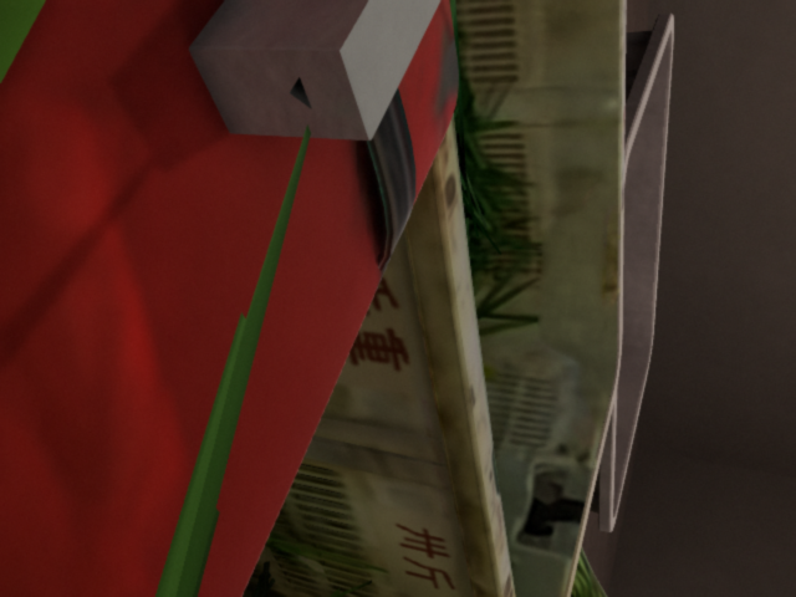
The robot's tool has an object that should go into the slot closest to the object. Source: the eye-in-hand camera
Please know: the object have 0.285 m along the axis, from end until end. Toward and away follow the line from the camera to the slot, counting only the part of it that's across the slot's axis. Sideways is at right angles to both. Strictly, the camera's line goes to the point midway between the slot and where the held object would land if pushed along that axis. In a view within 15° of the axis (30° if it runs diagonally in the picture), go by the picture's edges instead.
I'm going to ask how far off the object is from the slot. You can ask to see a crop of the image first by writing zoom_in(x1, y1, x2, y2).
zoom_in(110, 0, 390, 280)
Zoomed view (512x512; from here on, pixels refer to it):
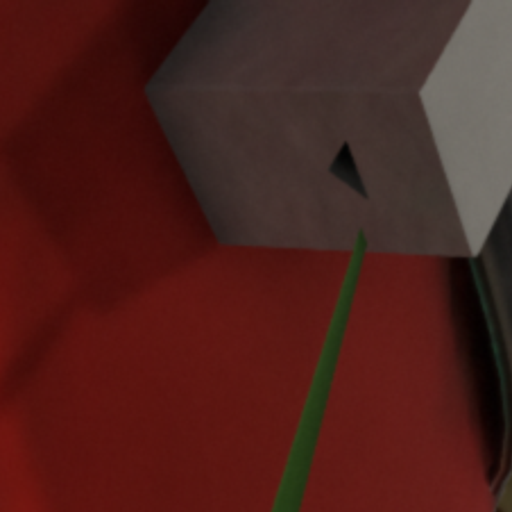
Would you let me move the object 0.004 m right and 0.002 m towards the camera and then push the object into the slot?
No. That move goes the wrong way. Swing the object's rear end 9° left and 8° away from the camera, pivoting on its leading end. Shift the object 0.004 m left and 0.002 m towards the camera. Then guide it straight in.
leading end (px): x=361, y=235
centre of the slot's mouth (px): x=342, y=170
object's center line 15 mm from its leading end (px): x=327, y=353
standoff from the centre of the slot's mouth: 0.004 m
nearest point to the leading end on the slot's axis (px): x=327, y=196
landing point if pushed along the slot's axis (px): x=376, y=209
